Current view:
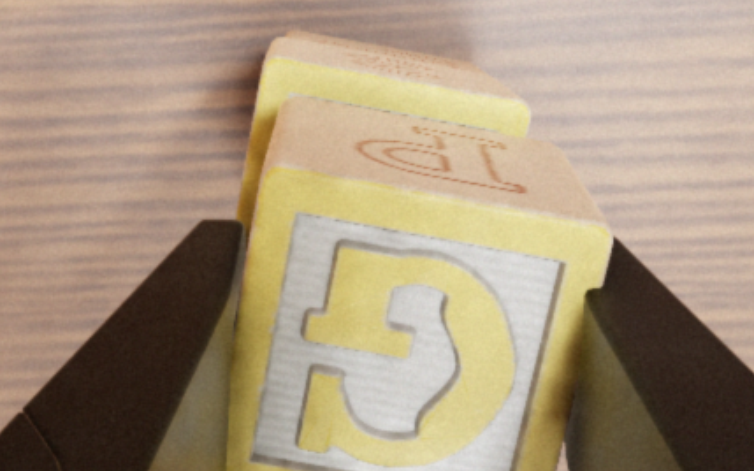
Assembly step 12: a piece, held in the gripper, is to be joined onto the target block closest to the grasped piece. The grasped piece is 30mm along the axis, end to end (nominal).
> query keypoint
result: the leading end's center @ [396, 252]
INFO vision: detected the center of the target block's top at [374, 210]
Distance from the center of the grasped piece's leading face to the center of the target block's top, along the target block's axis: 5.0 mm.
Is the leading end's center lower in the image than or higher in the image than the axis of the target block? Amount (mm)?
Lower, 3.6 mm
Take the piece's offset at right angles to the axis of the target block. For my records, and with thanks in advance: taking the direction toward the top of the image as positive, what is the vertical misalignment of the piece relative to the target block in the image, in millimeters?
-3.6 mm
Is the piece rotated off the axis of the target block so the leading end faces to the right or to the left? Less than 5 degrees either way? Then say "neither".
neither
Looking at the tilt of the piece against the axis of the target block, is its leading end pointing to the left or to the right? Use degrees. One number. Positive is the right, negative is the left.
2
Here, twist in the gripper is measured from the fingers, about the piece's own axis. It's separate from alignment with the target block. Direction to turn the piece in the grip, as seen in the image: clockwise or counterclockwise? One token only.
counterclockwise
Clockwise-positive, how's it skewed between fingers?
+9°
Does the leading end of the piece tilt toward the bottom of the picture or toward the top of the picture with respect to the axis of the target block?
Up
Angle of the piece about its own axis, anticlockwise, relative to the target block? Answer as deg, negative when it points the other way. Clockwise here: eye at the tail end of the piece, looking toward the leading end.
0
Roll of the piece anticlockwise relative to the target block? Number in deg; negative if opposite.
0
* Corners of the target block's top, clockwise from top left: [263, 50], [537, 101], [481, 364], [215, 317]
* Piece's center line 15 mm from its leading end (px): [400, 300]
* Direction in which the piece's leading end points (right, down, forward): [0.03, -0.24, 0.97]
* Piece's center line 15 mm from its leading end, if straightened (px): [405, 288]
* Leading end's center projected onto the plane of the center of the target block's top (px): [393, 242]
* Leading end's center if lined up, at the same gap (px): [376, 220]
